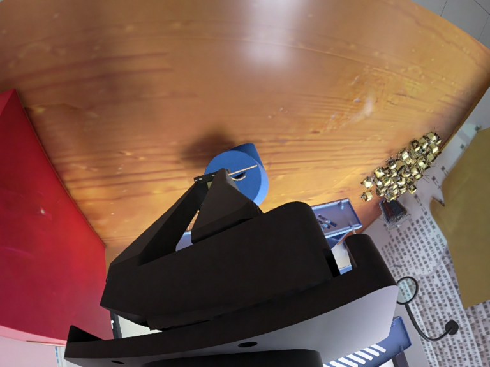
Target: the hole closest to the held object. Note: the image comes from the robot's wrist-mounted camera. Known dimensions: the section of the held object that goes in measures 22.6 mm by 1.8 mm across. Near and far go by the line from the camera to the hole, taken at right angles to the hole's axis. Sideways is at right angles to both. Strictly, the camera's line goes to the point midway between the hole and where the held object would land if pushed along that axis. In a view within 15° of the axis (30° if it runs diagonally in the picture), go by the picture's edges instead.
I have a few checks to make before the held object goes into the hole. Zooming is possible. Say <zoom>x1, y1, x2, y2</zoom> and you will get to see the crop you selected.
<zoom>190, 130, 290, 230</zoom>
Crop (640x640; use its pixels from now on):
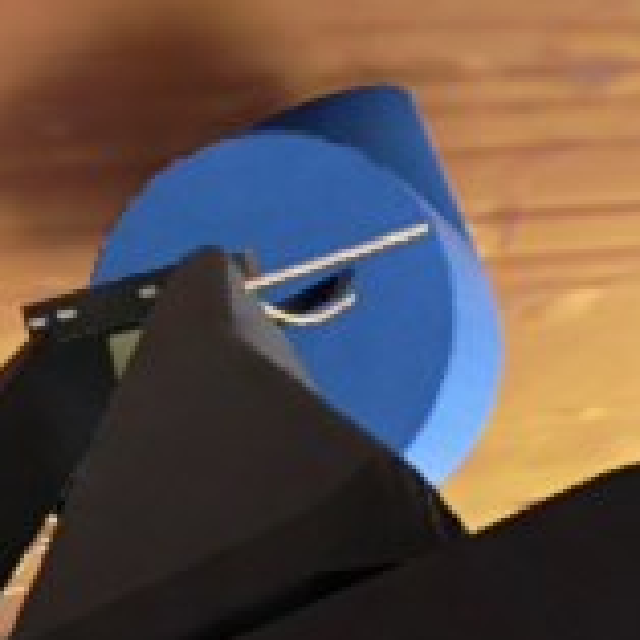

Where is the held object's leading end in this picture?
[261, 320]

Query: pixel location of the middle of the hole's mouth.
[261, 323]

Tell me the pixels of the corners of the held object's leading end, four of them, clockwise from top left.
[172, 339], [350, 293], [352, 301], [174, 347]

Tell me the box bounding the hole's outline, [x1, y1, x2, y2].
[182, 279, 339, 364]

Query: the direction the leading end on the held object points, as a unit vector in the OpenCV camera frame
[0.17, -0.09, 0.98]

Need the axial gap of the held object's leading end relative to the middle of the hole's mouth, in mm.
22.6

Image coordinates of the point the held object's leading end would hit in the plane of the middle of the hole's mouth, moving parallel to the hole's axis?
[317, 342]

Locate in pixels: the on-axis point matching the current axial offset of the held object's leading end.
[199, 299]

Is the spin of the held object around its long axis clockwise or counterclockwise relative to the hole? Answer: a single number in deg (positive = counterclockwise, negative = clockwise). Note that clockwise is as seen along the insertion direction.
-12

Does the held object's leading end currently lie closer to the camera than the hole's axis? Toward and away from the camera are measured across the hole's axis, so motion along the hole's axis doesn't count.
Yes

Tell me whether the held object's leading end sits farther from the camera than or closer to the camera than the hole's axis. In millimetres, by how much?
8.0 mm closer

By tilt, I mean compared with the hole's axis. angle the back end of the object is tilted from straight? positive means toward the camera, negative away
+9°

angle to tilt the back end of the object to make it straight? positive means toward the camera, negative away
-9°

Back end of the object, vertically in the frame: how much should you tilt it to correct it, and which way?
9°, up
